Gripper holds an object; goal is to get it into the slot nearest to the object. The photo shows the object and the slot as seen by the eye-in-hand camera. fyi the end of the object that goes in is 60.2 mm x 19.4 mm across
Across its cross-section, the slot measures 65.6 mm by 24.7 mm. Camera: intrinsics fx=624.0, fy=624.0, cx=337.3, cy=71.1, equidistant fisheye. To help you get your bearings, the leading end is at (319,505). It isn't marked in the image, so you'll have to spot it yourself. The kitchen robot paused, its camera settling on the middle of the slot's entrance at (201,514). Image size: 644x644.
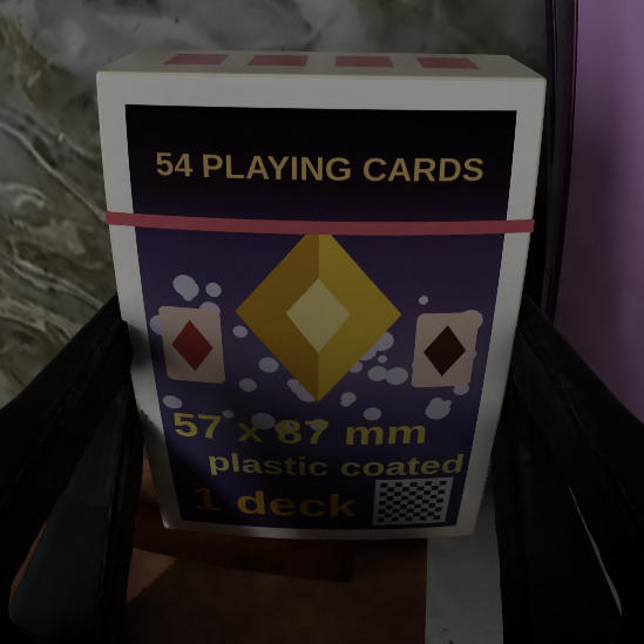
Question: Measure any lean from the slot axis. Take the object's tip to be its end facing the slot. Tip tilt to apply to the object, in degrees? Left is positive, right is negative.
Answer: -2.5°

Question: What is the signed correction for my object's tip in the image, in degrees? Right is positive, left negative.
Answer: 2.5°

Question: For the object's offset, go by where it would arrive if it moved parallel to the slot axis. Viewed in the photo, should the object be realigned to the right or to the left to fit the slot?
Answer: Left

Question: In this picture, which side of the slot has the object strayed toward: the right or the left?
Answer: It has strayed toward the right.

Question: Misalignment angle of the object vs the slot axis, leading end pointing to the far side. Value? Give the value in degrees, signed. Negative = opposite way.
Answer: -4.7

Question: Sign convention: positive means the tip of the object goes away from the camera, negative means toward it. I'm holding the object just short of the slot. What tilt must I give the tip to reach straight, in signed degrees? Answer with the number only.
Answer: 4.7

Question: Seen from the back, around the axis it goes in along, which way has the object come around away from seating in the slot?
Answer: Counterclockwise

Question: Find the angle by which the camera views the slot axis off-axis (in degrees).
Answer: 35.1 deg

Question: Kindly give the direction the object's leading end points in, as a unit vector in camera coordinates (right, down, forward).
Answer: [-0.02, 0.98, 0.18]

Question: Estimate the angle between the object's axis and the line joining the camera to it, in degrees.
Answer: 39.7 deg

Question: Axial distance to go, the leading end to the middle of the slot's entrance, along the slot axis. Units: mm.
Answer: 5.5 mm

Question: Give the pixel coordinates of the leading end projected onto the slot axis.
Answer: (197,500)

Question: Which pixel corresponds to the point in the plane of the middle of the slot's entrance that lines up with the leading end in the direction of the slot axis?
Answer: (319,519)

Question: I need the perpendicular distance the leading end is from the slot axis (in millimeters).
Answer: 24.9 mm
